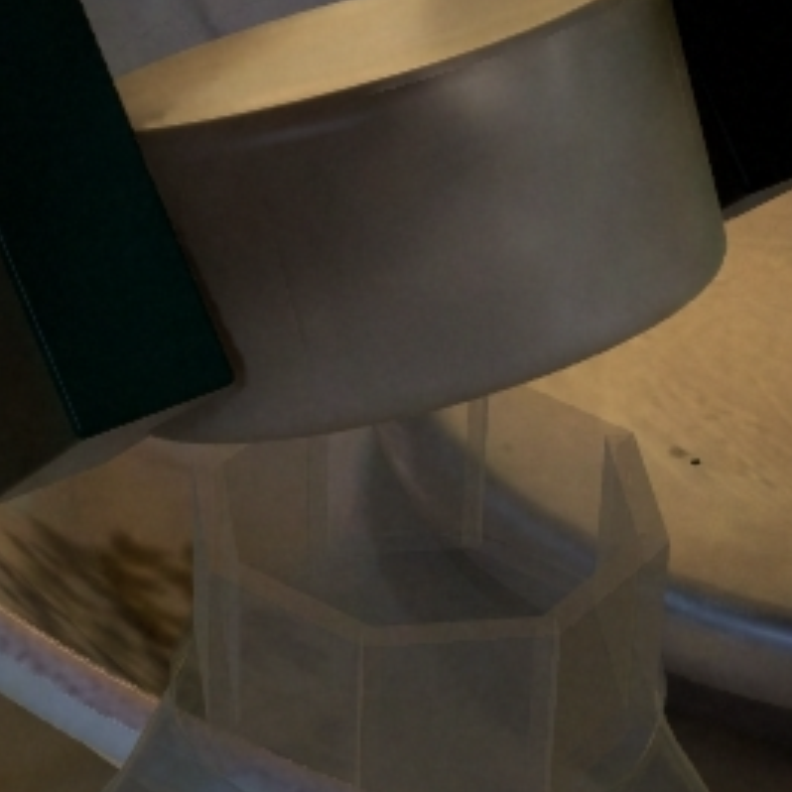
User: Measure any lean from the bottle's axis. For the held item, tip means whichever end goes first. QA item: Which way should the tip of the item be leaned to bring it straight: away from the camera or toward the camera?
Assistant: The tip should be leaned 19° away from the camera.

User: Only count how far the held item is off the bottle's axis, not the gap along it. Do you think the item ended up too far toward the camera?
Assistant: Yes

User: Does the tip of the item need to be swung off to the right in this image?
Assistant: No.

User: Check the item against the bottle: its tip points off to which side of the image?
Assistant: Right

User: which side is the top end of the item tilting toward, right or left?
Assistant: left
